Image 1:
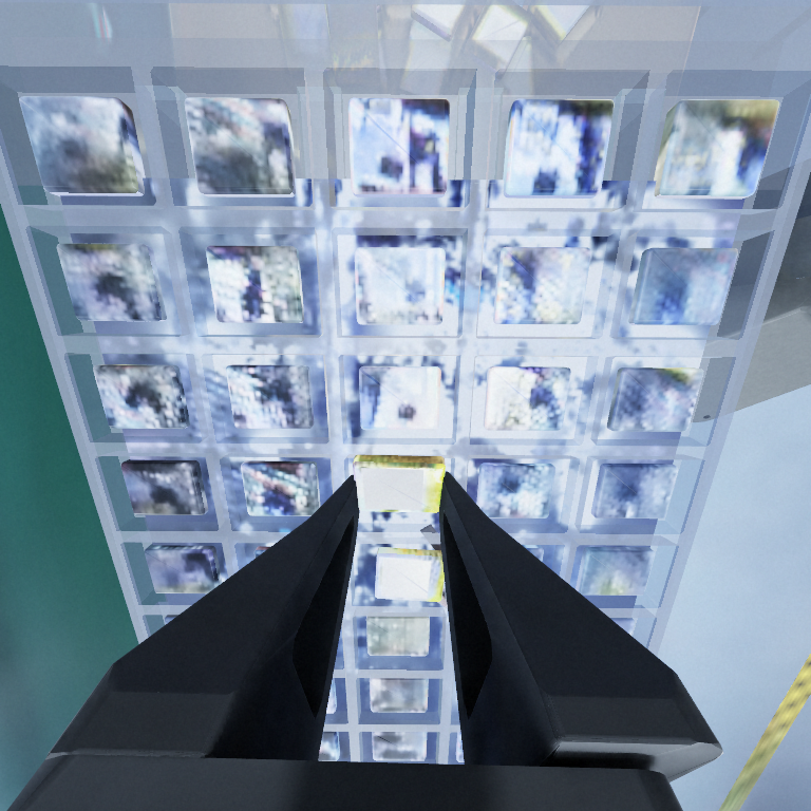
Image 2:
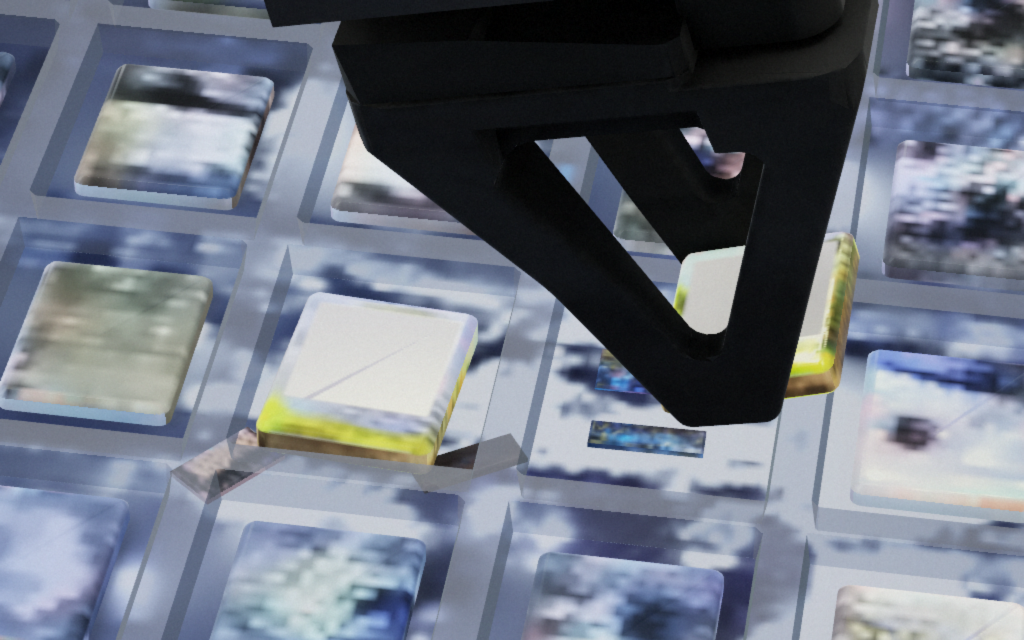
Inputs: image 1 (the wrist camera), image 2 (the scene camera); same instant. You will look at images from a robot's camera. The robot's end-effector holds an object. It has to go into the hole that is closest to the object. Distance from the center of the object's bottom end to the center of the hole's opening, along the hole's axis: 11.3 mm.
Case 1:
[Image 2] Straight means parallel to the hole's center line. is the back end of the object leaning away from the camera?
yes
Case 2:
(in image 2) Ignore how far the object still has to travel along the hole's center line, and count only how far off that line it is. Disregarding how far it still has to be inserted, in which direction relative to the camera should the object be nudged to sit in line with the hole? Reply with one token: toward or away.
away
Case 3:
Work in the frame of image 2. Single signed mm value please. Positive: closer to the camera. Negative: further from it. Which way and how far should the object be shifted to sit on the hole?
-1.5
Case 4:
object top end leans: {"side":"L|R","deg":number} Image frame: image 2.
{"side":"L","deg":18}
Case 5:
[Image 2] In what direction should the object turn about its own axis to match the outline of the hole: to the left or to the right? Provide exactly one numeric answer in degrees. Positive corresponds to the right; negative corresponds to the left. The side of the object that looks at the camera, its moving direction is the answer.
0
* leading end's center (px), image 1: [399, 479]
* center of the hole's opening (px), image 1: [399, 496]
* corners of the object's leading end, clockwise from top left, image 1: [354, 452], [444, 454], [439, 503], [359, 501]
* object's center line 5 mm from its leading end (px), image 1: [398, 489]
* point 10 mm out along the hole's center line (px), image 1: [398, 510]
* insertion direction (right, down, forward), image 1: [0.00, -0.26, 0.97]
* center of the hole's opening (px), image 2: [661, 382]
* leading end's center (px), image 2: [763, 335]
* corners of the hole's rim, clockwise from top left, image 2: [561, 271], [800, 295], [768, 501], [514, 474]
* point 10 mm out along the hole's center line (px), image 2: [663, 330]
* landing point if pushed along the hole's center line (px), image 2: [760, 394]
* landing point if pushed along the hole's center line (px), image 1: [400, 465]
